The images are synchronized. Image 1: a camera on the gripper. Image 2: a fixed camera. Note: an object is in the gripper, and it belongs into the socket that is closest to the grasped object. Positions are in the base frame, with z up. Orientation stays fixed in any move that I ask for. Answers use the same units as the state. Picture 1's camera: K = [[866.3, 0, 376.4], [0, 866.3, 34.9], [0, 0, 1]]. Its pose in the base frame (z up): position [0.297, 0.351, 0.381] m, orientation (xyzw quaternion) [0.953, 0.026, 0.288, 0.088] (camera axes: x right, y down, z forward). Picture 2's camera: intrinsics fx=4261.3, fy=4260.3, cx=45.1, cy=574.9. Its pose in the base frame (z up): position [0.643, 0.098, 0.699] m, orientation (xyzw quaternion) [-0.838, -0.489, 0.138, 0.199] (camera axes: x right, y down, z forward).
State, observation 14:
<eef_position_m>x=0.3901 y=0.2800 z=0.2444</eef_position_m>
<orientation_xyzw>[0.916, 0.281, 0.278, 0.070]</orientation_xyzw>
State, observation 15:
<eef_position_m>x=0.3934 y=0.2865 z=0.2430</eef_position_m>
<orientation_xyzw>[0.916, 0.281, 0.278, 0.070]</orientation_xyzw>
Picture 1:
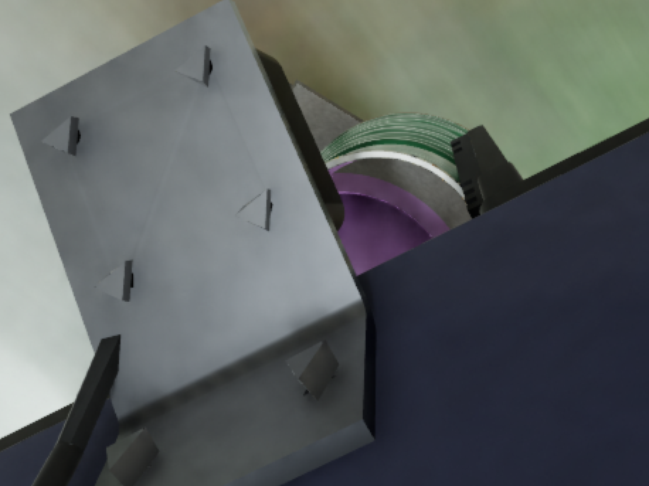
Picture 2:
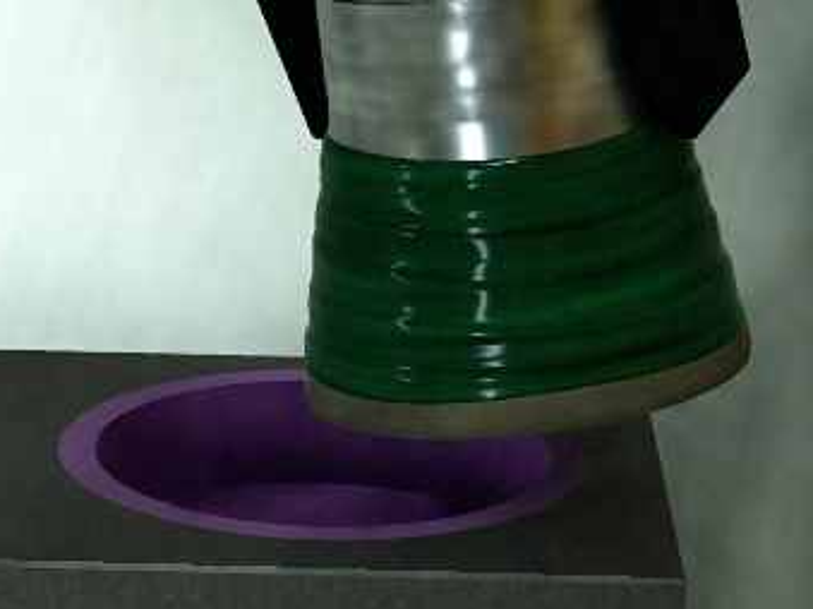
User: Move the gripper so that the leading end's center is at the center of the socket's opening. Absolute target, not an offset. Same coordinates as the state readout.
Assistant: x=0.3838 y=0.2617 z=0.2307

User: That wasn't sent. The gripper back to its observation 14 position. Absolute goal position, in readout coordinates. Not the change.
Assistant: x=0.3901 y=0.2800 z=0.2444
